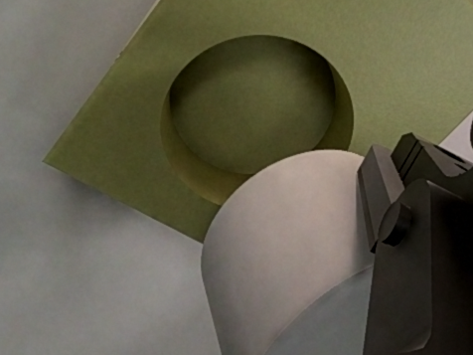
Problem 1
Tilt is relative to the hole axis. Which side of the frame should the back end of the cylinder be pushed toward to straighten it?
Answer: Left
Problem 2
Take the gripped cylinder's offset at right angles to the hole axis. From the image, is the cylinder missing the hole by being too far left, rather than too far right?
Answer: No
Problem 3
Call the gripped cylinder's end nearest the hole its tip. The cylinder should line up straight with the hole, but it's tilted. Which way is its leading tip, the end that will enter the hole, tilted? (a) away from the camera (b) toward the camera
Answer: b
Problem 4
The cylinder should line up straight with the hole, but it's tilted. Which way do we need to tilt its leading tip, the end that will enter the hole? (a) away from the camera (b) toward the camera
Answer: a
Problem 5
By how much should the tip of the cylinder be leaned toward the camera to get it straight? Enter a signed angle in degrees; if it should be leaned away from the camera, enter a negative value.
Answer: -4°
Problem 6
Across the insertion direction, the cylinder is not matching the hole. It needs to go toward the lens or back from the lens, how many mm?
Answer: Toward the lens, 22.5 mm.
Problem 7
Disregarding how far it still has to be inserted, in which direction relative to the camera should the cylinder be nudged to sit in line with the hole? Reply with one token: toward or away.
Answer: toward
